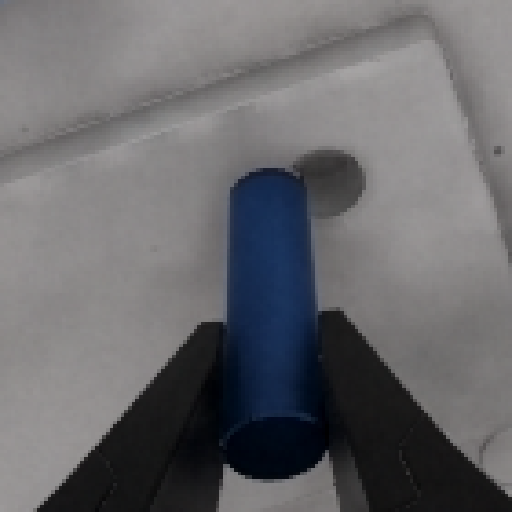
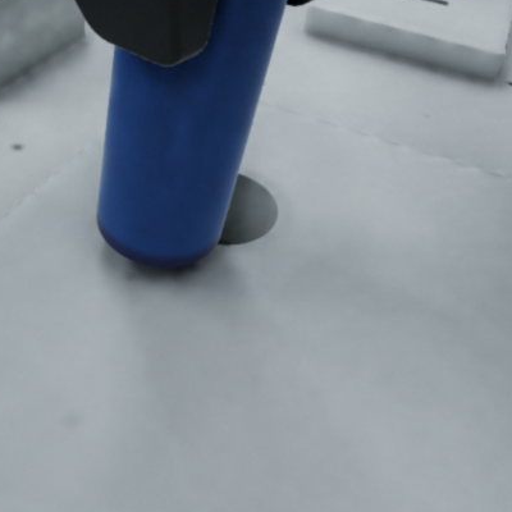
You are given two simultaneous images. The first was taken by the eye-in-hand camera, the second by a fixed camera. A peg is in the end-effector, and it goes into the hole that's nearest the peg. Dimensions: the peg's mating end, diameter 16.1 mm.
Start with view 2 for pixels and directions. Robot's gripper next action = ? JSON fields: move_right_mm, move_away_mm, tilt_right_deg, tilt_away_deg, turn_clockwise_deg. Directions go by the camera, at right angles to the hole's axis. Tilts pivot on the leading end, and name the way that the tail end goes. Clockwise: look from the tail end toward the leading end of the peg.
{"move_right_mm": 7.7, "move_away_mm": 8.8, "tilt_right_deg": -5, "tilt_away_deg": 5, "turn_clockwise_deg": 0}
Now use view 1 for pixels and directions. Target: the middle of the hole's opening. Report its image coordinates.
[324, 184]
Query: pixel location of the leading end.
[268, 197]
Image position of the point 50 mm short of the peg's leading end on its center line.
[276, 450]
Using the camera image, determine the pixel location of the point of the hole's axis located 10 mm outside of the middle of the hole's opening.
[328, 216]
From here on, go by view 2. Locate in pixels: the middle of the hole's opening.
[218, 203]
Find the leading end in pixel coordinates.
[159, 221]
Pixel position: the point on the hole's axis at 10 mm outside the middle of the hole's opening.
[226, 145]
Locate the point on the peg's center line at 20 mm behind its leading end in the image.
[185, 93]
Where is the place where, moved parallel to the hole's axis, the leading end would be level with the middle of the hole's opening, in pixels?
[158, 239]
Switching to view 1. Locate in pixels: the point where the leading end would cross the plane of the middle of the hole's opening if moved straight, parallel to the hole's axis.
[268, 187]
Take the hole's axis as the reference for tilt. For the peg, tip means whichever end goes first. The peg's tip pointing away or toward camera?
toward
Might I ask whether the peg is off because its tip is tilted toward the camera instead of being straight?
Yes
